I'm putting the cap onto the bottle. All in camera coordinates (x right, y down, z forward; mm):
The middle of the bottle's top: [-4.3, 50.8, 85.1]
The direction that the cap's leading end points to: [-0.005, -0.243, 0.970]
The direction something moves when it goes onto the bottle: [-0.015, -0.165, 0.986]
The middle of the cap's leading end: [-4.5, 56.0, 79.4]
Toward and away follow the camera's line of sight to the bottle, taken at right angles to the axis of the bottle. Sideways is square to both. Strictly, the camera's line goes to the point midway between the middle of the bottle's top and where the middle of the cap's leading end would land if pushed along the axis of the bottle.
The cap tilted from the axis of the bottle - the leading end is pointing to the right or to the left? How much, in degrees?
0 degrees

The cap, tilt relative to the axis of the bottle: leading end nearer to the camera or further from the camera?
Nearer

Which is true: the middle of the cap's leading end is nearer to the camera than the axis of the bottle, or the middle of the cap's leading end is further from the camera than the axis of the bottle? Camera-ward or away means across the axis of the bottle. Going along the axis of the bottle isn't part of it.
Further
